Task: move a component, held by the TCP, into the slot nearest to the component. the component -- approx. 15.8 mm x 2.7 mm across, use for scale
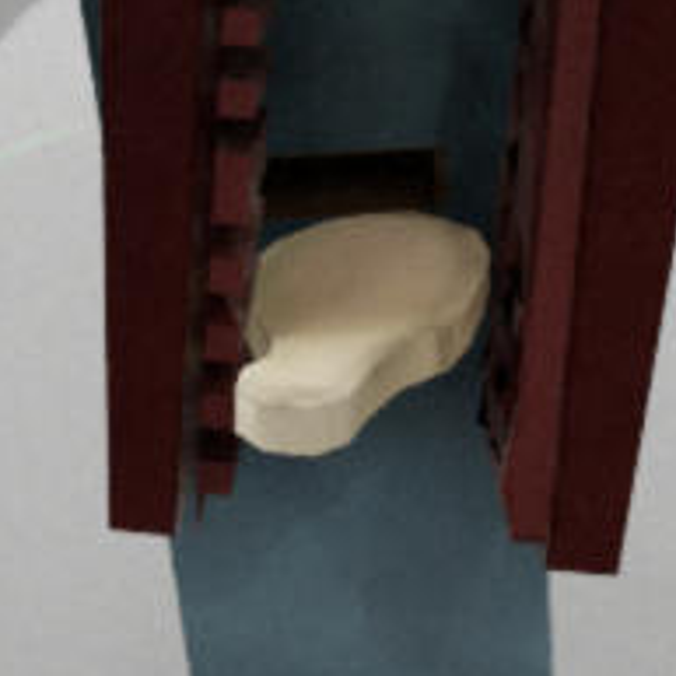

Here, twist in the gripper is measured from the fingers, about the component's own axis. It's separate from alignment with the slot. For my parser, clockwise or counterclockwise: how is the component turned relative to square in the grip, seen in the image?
counterclockwise

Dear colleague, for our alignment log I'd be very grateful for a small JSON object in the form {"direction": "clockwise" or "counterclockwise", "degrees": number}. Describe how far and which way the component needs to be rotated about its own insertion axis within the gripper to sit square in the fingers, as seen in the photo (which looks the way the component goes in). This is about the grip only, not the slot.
{"direction": "clockwise", "degrees": 9.7}

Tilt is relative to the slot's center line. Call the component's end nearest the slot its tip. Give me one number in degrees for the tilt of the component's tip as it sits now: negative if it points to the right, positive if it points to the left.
-7.2°

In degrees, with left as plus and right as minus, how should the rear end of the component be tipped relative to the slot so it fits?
-7.2°

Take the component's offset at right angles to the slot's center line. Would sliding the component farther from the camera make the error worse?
Yes

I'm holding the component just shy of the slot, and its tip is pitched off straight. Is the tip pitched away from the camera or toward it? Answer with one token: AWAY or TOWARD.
AWAY

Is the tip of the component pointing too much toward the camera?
No

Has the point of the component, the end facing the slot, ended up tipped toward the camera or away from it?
Away from it

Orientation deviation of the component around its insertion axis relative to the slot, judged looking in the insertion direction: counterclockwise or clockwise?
counterclockwise

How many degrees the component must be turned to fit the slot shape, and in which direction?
1.9° clockwise

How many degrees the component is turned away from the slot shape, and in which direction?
1.9° counterclockwise

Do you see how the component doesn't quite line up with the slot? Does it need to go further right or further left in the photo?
It needs to go further left.

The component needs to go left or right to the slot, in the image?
Left
